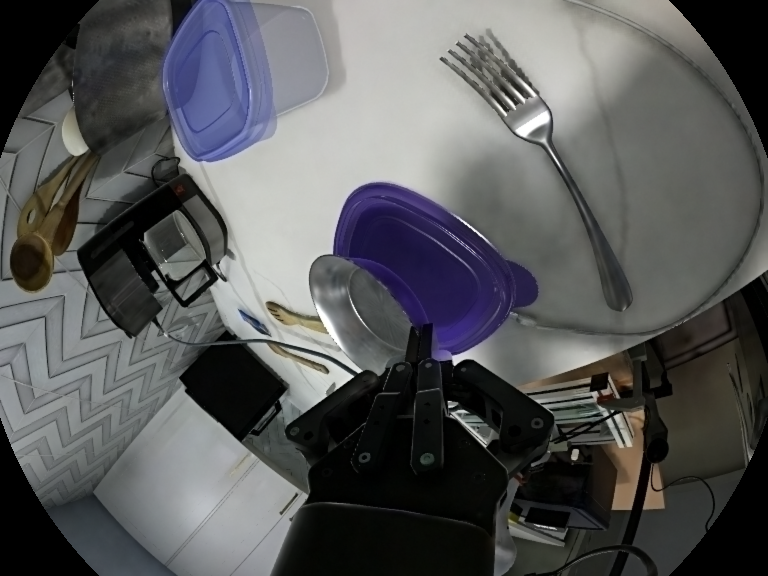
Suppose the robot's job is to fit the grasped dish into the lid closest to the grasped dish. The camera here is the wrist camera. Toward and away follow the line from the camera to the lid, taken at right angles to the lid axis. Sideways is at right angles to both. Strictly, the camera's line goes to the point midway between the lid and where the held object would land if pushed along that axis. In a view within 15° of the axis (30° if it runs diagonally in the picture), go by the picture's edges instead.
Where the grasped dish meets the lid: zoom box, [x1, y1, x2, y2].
[280, 100, 560, 380]
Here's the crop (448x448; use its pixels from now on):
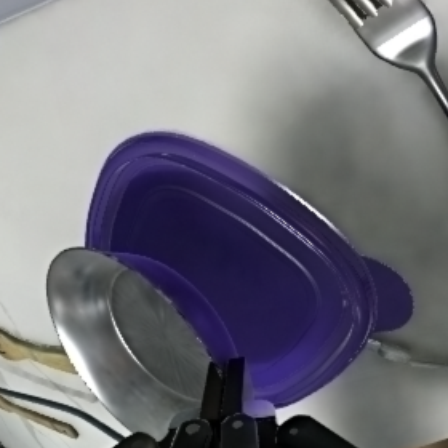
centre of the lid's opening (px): (199, 303)
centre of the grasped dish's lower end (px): (168, 337)
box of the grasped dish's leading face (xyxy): [106, 255, 242, 408]
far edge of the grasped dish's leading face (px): (142, 369)
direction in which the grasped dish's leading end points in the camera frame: [0.67, -0.49, 0.56]
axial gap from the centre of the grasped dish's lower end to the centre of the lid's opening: 26.1 mm
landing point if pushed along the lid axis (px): (192, 306)
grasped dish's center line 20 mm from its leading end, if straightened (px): (147, 363)
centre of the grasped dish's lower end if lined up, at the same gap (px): (175, 334)

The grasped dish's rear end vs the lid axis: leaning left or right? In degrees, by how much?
11° left

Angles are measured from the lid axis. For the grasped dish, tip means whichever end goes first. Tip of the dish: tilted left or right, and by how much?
Right by 11°

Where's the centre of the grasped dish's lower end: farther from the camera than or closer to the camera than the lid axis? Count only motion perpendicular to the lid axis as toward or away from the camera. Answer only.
farther

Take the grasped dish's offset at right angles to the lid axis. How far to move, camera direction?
6.1 mm toward the camera.
